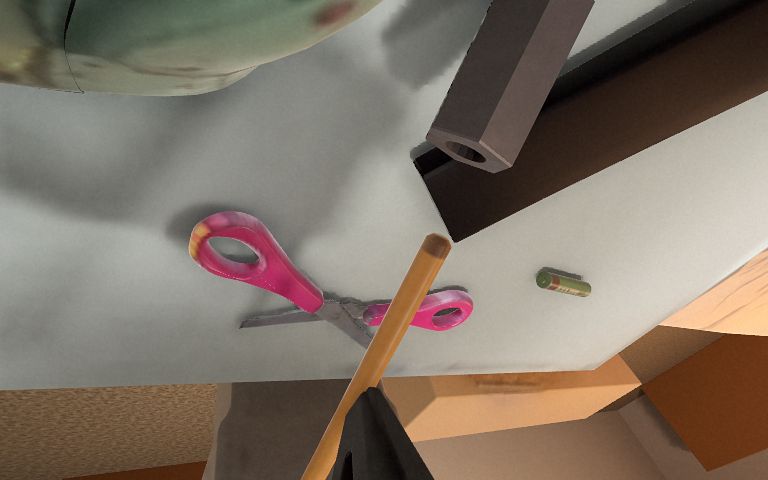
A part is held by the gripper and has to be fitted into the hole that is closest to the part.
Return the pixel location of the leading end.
(441, 236)
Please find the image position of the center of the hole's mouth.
(465, 152)
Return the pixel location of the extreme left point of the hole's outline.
(444, 143)
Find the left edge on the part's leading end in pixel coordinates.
(428, 230)
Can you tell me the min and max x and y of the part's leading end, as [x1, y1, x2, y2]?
[428, 229, 454, 244]
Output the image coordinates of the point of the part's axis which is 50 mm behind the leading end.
(366, 377)
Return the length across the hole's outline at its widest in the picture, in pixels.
45 px
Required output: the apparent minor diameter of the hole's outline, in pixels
12 px
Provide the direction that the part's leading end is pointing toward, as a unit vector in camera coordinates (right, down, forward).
[0.40, -0.86, -0.31]
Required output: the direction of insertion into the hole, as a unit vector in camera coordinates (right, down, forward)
[0.44, -0.90, -0.06]
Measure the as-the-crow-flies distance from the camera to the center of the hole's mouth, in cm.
9.5 cm
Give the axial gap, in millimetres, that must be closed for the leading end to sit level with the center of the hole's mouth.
22.0 mm
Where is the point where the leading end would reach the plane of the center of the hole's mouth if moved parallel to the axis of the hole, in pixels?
(479, 160)
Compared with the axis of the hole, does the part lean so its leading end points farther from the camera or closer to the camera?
closer
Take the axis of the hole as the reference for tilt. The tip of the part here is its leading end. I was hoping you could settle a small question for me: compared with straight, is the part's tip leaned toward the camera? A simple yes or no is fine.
Yes
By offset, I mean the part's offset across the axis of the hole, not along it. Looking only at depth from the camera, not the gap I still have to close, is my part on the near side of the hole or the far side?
It's on the far side.
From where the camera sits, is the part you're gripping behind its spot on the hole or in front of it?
Behind
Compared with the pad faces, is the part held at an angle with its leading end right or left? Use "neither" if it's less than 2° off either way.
neither
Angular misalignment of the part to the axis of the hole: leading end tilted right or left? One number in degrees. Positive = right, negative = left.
1
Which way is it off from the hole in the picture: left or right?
Right
